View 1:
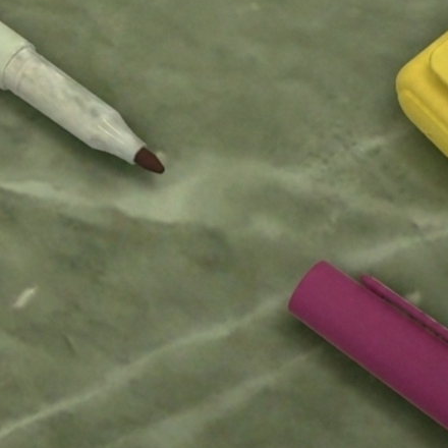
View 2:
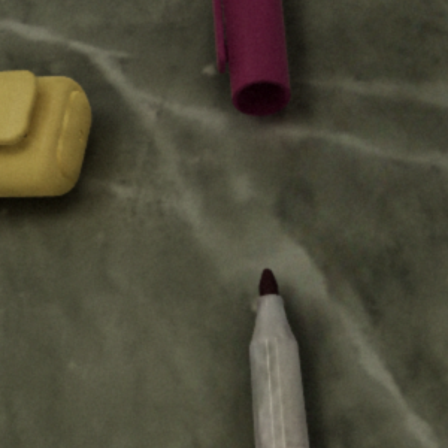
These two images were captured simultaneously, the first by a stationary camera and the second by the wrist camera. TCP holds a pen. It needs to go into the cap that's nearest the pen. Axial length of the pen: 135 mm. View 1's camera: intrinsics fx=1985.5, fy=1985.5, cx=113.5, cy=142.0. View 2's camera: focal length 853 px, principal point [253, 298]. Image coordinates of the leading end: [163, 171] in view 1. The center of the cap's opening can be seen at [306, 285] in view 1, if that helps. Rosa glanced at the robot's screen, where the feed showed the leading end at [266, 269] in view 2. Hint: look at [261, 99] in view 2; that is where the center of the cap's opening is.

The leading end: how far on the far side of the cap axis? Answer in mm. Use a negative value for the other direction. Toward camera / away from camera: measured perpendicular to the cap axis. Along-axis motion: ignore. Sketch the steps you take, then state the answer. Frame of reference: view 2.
View 2: leading end at [266, 269], cap at [261, 99]
View 1: leading end at [163, 171], cap at [306, 285]
Let g be the gap along the axis, d the offset away from view 2's camera, and s the offset to the right in view 2
s ≈ -1.8 mm
In view 2 it looks 28.0 mm out along the axis: 0.8 g + 0.6 d = 28.0
In view 1 it looks 32.2 mm out along the axis: 0.97 g - 0.25 d + 0.02 s = 32.2
Solving: g = 33.7 mm, d = 1.8 mm
So: 1.8
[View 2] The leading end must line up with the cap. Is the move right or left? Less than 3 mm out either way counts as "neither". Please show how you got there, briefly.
Leading end at [266, 269], cap at [261, 99]
Gap along the axis ≈ 33.7 mm
Pushed straight in, it lands at [252, 105]
Its miss has a component of 9.9 px left
Scale that way ≈ 5.42 px/mm
Offset = 9.9 / 5.42 = 1.8 mm
So: neither
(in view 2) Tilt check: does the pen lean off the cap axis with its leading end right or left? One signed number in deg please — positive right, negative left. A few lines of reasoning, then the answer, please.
Leading end at [266, 269]
20 mm back along its center line: [276, 381]
If it were straight, that would be at [277, 381]
The difference has a component of 0.5 px left
At about 6.24 px/mm, that's 0.5 / 6.24 = 0.1 mm
Its rear end leans asin(0.1 / 20) = 0° that way
So: 0
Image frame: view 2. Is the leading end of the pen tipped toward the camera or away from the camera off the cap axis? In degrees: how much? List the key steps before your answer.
If it were straight, the pen would be seen about 64° from end-on
It's seen about 65° from end-on
Its rear end leans 65 - 64 = 1° away from the camera, so its leading end points toward the camera
So: toward, 1°
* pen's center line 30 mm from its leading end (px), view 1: [38, 82]
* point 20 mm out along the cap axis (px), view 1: [215, 220]
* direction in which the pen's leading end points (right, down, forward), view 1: [0.76, 0.54, -0.37]
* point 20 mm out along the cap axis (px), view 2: [270, 193]
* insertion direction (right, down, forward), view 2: [-0.07, -0.91, 0.40]
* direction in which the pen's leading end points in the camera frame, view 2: [-0.07, -0.91, 0.40]
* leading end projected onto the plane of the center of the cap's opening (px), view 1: [314, 279]
